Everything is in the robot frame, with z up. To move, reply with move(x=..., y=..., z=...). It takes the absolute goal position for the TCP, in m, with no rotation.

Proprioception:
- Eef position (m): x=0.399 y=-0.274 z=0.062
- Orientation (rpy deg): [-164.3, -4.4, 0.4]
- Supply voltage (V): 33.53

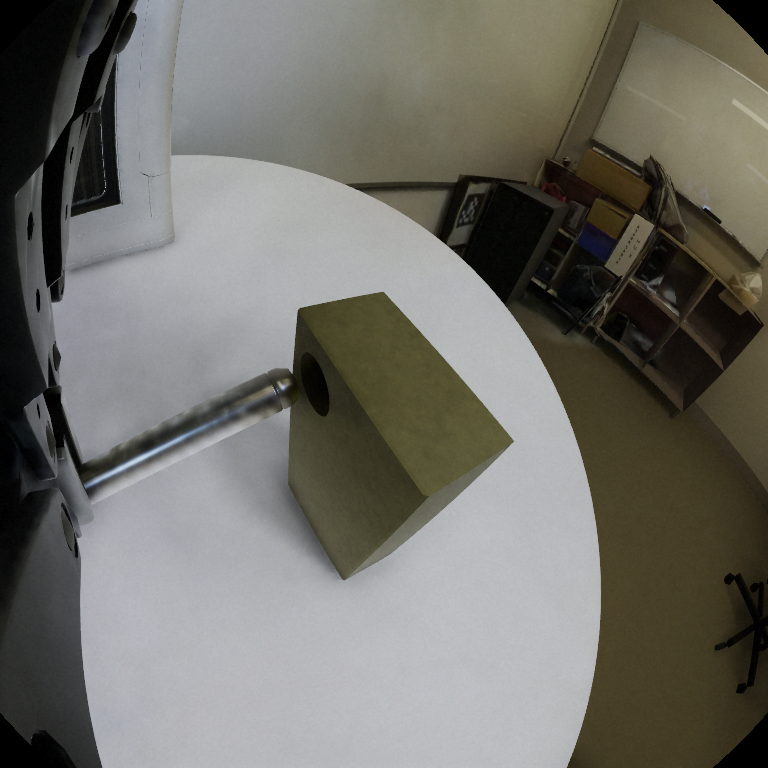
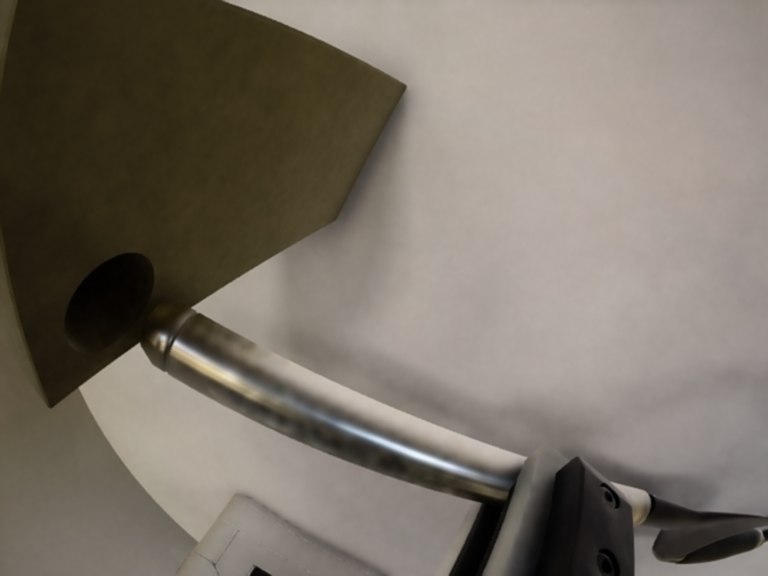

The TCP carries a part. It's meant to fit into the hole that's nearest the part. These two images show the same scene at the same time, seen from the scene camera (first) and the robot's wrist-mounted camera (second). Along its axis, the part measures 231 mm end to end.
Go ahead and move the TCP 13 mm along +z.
move(x=0.399, y=-0.274, z=0.075)
